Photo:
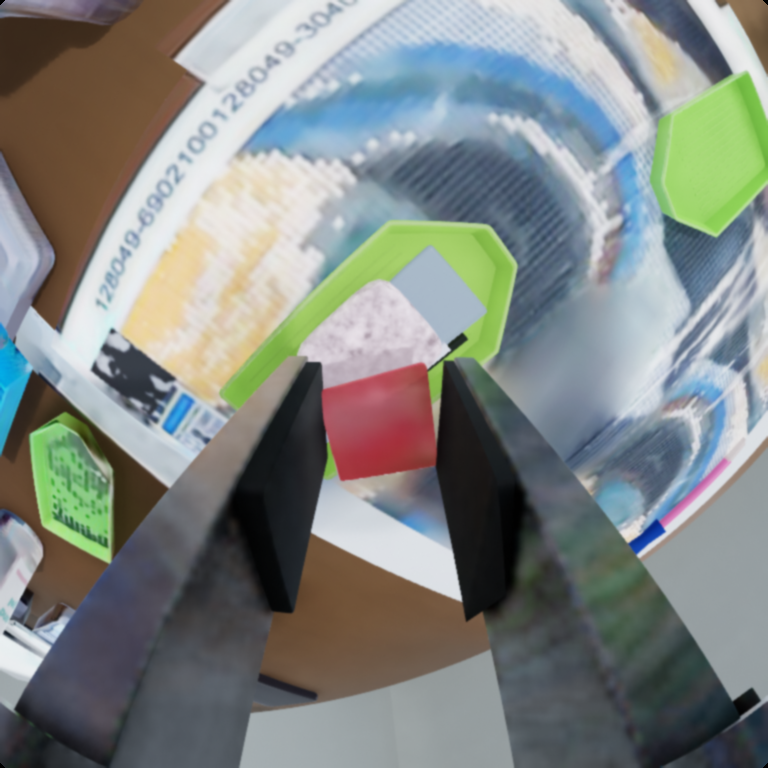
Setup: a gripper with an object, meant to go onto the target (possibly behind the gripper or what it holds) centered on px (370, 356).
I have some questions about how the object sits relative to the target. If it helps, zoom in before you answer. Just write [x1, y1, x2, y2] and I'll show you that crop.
[200, 190, 530, 520]
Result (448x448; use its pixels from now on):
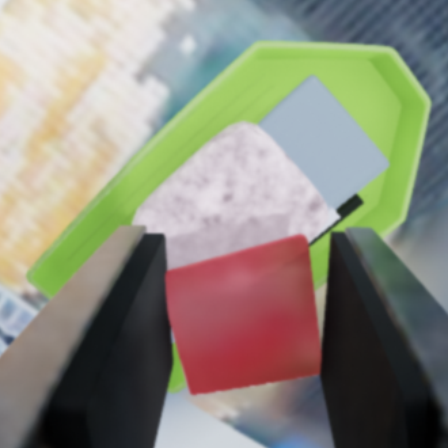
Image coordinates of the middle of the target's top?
[231, 226]
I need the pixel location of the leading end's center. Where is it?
[243, 317]
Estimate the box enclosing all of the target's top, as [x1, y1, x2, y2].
[127, 123, 333, 314]
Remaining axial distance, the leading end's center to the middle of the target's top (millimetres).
30.6 mm
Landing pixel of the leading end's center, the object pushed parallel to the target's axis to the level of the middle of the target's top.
[232, 235]
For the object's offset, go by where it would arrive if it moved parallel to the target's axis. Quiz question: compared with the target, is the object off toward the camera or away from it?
Away from it
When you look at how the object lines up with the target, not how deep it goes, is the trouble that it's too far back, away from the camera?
Yes
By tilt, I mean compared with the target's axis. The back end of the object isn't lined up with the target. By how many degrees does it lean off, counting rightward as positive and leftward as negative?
-4°
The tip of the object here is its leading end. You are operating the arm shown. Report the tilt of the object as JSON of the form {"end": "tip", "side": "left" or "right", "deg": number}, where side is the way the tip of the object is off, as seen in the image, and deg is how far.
{"end": "tip", "side": "right", "deg": 4}
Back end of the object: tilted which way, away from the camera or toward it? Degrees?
Toward the camera, 5°
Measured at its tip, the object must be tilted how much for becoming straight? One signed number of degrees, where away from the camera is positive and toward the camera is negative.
-5°
